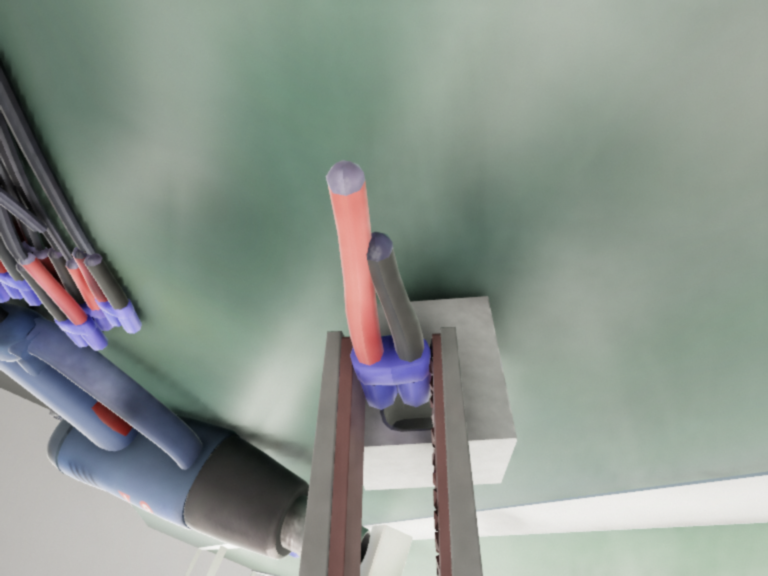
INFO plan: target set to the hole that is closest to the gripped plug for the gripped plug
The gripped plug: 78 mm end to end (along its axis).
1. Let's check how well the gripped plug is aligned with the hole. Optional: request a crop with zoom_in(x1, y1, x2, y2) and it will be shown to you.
zoom_in(290, 200, 550, 460)
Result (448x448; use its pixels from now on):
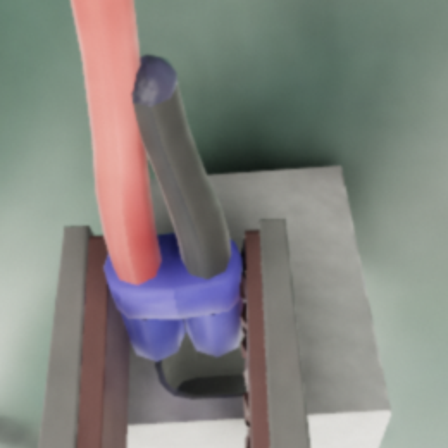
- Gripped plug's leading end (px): (186, 333)
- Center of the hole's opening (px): (225, 361)
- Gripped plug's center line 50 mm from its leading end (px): (148, 146)
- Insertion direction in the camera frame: [0.08, 0.61, 0.79]
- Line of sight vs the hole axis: 24 degrees
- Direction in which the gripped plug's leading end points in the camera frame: [0.10, 0.57, 0.81]
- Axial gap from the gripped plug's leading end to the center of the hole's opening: 1 mm
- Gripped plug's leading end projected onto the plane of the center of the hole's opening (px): (187, 337)
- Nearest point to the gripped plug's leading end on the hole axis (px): (225, 357)
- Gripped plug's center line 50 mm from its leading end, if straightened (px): (160, 128)
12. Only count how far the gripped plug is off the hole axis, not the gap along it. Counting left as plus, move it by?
-6 mm
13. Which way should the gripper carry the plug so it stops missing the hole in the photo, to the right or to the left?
It should carry it to the right.
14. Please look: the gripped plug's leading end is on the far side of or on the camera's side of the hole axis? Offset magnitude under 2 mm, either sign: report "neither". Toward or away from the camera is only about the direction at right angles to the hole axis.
Far side
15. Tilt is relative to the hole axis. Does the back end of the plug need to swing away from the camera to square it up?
Yes
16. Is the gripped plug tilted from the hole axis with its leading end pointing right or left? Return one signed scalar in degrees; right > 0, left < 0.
1
